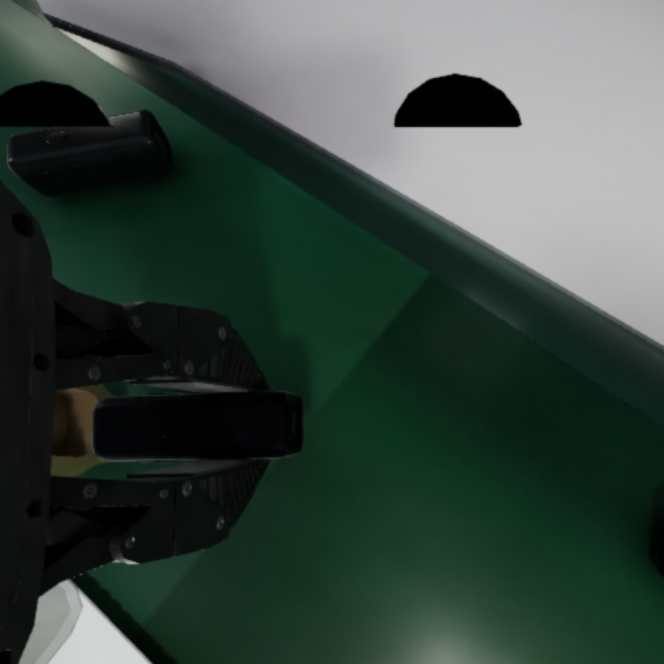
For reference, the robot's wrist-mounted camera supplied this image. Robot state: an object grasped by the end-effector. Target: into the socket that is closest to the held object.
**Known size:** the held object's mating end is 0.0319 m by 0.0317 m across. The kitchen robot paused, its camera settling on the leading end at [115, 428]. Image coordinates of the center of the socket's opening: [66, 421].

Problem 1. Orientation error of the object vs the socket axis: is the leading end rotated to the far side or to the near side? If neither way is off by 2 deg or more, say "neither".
Far side
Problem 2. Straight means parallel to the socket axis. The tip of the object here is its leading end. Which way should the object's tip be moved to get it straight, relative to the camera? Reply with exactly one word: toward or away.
toward
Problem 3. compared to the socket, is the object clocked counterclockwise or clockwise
counterclockwise
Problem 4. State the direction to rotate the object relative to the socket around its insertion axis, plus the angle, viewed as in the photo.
clockwise, 10°
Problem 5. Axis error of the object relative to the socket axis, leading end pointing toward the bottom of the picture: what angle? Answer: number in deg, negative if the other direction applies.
0
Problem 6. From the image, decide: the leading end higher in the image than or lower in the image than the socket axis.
Lower
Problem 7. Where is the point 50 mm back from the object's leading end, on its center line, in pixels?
[207, 426]
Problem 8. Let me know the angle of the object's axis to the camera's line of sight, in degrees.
47 deg
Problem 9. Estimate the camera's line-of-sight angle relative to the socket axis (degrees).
46 deg
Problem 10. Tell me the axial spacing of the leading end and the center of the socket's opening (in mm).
25.6 mm
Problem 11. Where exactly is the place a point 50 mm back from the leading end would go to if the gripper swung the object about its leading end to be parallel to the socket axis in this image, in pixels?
[211, 426]
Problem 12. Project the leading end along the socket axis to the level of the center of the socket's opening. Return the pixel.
[66, 429]
